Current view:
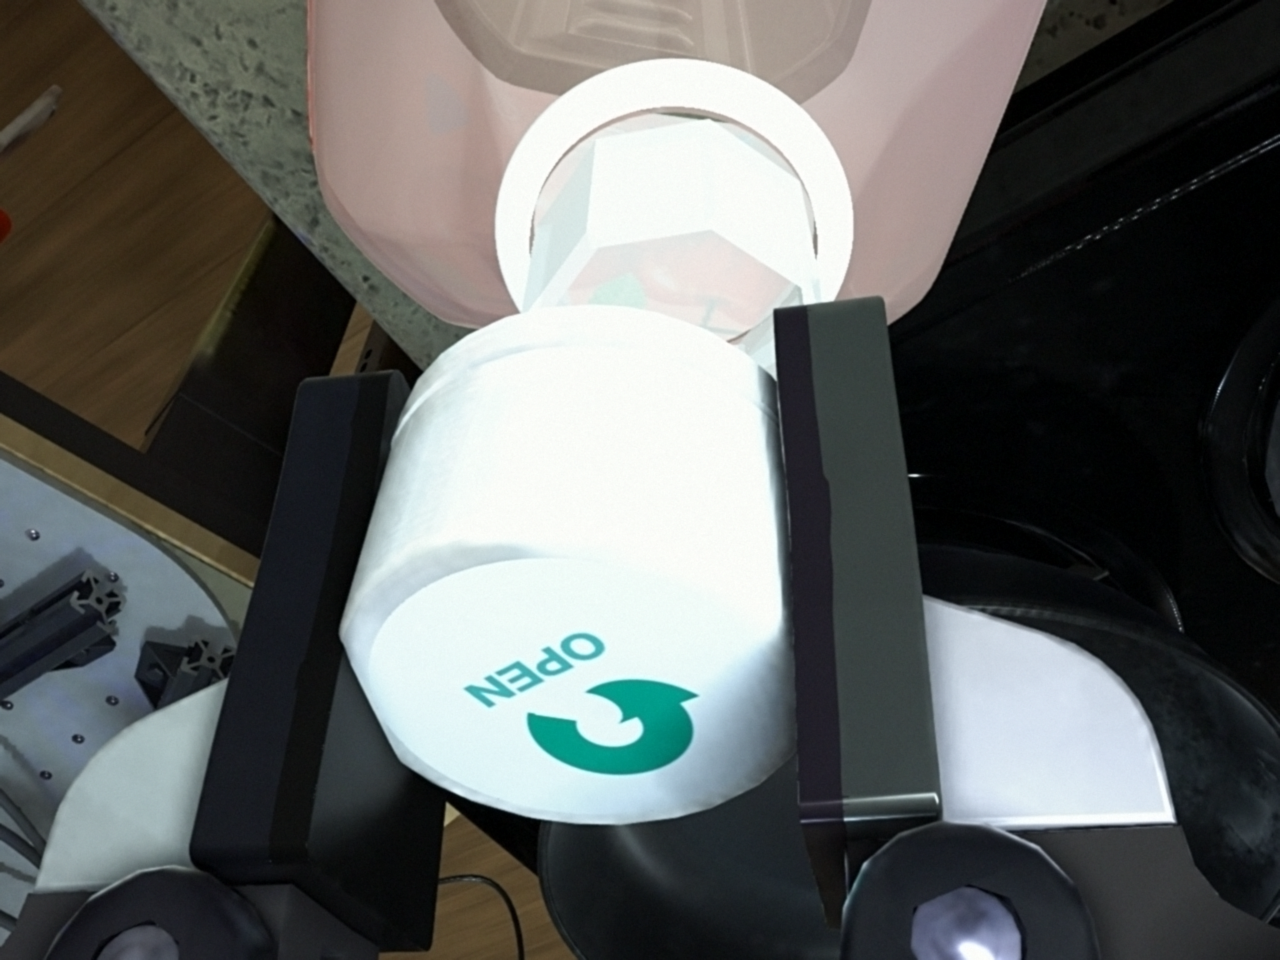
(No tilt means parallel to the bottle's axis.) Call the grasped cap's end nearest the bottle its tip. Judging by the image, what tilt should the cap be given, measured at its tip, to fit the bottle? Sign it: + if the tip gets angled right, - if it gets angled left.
-2°
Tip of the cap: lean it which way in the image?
Left
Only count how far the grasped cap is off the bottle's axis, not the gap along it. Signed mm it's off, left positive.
5.3 mm
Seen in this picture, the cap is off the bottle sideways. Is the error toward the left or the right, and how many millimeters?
Toward the left, 5.3 mm
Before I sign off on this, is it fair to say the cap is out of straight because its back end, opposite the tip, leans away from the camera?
Yes
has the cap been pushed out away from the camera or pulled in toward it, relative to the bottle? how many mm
pushed out away from the camera, 4.8 mm
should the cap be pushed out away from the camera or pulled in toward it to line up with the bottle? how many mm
pulled in toward the camera, 4.8 mm
